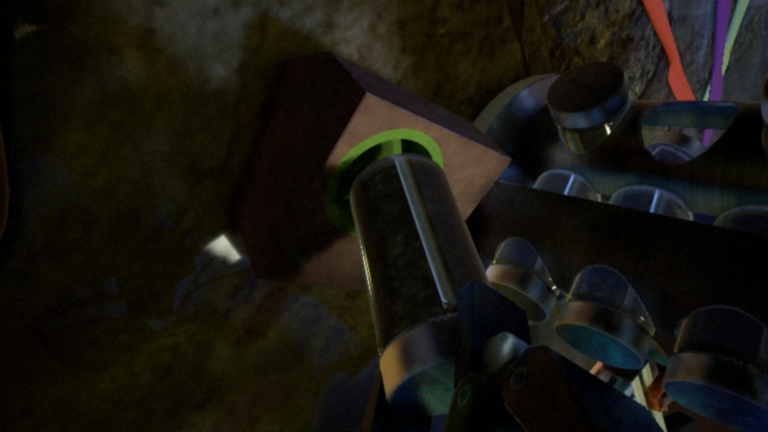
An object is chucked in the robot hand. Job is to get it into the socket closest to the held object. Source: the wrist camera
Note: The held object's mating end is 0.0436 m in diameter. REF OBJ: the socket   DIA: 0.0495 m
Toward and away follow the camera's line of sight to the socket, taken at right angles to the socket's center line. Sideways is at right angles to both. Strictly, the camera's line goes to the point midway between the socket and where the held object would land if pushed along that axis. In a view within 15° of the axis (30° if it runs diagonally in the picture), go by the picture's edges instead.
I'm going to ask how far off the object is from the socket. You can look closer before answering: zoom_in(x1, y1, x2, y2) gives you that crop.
zoom_in(290, 40, 670, 420)
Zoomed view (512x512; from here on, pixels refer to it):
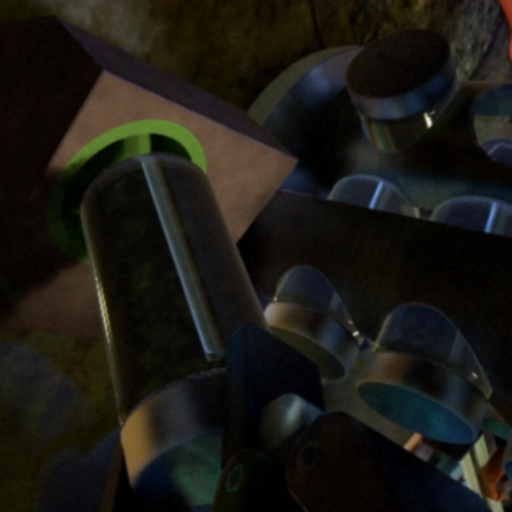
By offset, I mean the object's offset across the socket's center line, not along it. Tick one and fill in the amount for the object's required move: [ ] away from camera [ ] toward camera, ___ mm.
Away from camera, 1.6 mm
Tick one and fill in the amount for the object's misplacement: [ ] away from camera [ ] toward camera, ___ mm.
Toward camera, 1.6 mm
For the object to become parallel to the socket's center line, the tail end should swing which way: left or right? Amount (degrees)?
right, 15°
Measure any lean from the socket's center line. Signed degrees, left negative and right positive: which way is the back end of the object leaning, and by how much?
-15°
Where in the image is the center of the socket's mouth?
(129, 197)
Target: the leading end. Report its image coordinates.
(145, 200)
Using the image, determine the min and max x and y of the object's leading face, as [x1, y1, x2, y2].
[81, 149, 207, 244]
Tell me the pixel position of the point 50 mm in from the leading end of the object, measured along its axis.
(181, 323)
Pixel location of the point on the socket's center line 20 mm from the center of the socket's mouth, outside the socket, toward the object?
(156, 233)
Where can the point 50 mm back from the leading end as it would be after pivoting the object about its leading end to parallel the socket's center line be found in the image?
(225, 305)
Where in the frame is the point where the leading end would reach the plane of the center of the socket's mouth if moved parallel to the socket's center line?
(136, 188)
